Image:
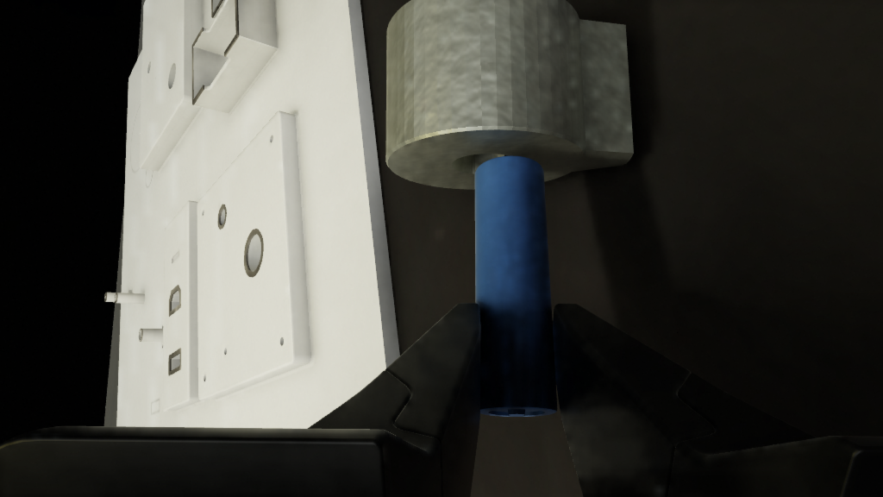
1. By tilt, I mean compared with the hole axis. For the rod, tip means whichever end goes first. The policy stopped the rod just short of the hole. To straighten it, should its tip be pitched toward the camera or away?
Its tip should be pitched toward the camera.
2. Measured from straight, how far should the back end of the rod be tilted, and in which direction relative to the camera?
13°, away from the camera
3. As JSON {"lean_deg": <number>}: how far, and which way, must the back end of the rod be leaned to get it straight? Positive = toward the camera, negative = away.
{"lean_deg": -13}
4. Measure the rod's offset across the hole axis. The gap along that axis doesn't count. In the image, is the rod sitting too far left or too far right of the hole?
Right
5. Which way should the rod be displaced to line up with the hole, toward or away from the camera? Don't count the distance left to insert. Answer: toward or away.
away
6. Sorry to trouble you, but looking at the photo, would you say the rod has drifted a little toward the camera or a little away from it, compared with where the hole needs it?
toward
